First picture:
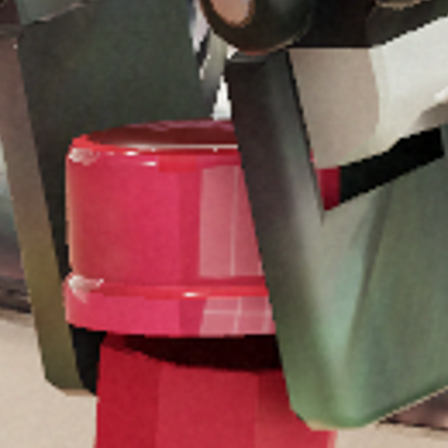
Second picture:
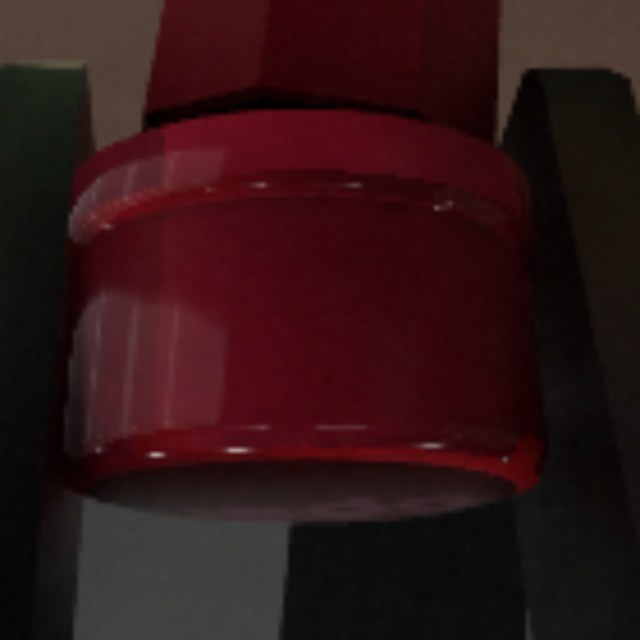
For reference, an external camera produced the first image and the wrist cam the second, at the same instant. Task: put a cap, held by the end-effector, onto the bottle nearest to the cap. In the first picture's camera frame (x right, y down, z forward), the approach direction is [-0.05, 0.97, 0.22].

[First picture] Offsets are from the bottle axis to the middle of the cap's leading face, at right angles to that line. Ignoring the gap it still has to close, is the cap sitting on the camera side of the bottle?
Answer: Yes
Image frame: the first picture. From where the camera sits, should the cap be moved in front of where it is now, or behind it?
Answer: behind
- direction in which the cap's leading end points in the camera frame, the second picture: [0.00, -0.88, 0.47]
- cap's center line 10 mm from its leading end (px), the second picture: (298, 364)
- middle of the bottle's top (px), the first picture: (222, 344)
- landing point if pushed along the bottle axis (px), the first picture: (215, 347)
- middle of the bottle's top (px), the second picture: (310, 168)
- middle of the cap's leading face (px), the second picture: (296, 206)
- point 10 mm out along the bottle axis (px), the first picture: (229, 242)
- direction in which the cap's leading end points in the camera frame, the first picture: [0.03, 0.99, 0.13]
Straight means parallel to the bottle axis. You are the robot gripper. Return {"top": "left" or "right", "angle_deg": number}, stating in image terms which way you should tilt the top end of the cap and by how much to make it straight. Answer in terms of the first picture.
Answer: {"top": "right", "angle_deg": 5}
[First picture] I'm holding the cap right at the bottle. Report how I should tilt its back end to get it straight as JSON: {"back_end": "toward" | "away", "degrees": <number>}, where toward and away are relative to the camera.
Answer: {"back_end": "toward", "degrees": 5}
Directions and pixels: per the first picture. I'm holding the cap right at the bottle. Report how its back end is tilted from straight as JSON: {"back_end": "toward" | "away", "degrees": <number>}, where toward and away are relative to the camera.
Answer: {"back_end": "away", "degrees": 5}
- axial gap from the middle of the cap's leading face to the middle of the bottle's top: 3.3 mm
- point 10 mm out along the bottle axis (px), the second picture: (293, 317)
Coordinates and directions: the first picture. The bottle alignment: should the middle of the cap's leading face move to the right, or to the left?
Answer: right
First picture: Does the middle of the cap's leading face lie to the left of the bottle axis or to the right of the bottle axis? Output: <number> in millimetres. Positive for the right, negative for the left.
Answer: -0.6
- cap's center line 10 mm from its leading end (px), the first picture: (215, 210)
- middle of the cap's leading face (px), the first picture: (217, 314)
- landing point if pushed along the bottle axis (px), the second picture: (301, 158)
